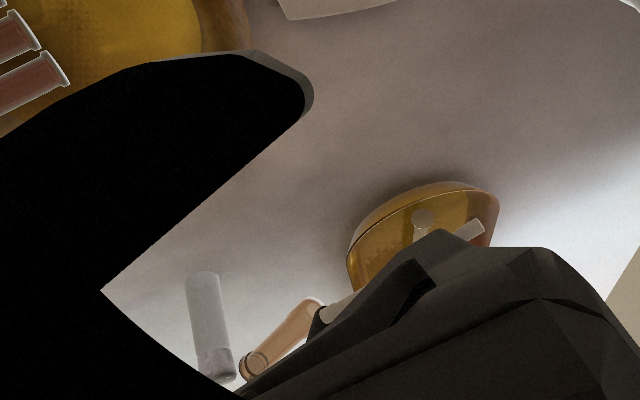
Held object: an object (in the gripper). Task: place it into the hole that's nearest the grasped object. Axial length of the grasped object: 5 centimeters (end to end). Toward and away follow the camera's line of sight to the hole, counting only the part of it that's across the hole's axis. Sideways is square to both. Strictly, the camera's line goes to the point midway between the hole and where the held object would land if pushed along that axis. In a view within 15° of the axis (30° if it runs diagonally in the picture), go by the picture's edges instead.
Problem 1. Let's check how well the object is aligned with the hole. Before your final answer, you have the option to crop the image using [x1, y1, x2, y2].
[270, 300, 370, 400]
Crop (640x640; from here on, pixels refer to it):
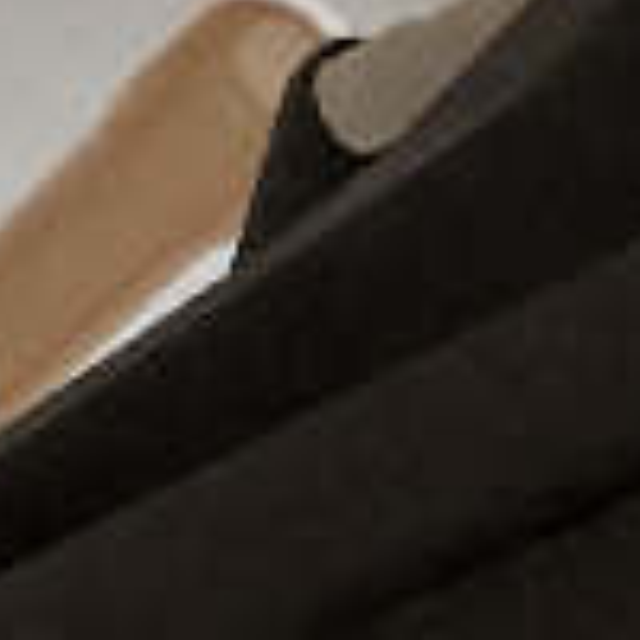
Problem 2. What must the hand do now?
Tilt the object's rear end 13 deg left and 14 deg closer to the camera, pivoting on its leading end. Move the object 3.2 mm left and 2.4 mm farther from the camera. Then guide it straight in.
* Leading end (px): (343,111)
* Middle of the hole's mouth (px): (282,69)
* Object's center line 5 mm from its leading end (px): (430,60)
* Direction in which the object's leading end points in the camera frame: [-0.74, 0.54, 0.40]
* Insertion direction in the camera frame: [-0.48, 0.65, 0.58]
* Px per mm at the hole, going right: 22.4
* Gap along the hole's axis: 3.3 mm
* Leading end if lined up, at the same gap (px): (318,30)
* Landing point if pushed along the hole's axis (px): (306,149)
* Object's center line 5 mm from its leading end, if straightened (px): (401,52)
